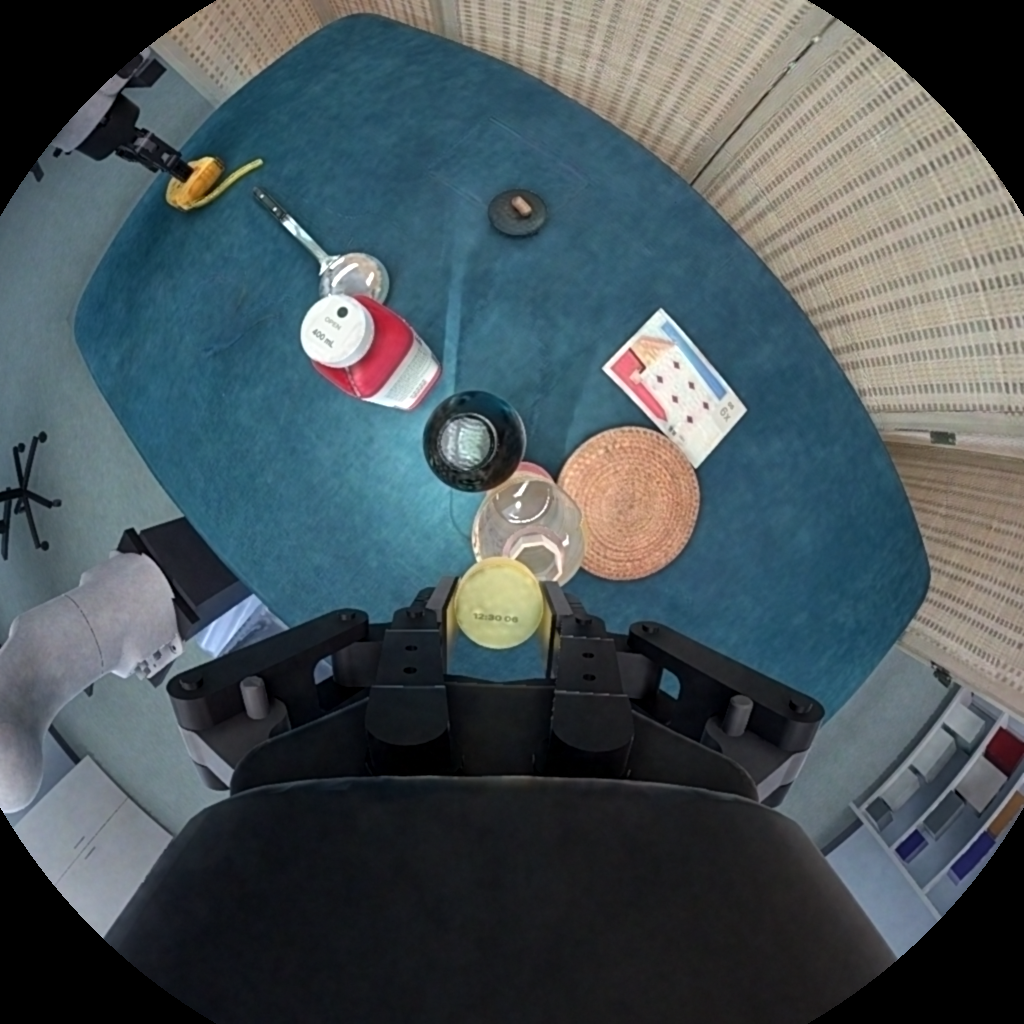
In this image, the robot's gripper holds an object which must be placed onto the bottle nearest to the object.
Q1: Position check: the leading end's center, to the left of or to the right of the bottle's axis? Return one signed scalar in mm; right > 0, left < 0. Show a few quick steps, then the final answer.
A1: Leading end at (499, 596), bottle at (536, 567)
Gap along the axis ≈ 36.4 mm
Pushed straight on, it lands at (500, 565)
Its miss has a component of 35.3 px left
Scale that way ≈ 2.18 px/mm
Offset = 35.3 / 2.18 = 16.2 mm
=> -16.2
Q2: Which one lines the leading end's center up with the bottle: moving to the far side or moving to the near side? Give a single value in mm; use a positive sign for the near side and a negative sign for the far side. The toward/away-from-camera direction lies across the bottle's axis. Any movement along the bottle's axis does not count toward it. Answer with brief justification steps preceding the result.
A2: Leading end at (499, 596), bottle at (536, 567)
Gap along the axis ≈ 36.4 mm
Pushed straight on, it lands at (500, 565)
Its miss has a component of 4.5 px to the near side
Scale that way ≈ 2.06 px/mm
Offset = 4.5 / 2.06 = 2.2 mm
=> -2.2
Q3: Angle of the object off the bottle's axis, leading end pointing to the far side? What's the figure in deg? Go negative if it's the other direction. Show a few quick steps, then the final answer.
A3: If it were straight, the object would be seen about 23° from end-on
It's seen about 14° from end-on
Its tail end leans 23 - 14 = 9° to the near side, so its leading end points to the far side
=> +9
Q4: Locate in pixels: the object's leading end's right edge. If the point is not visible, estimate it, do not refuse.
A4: (539, 592)
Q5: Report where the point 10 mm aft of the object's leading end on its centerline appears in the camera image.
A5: (499, 602)
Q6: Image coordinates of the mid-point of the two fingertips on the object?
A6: (498, 609)
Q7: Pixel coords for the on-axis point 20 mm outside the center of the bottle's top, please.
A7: (539, 582)
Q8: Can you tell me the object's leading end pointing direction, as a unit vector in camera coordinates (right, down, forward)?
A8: [-0.03, -0.04, 1.00]
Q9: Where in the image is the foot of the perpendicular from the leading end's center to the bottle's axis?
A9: (542, 597)
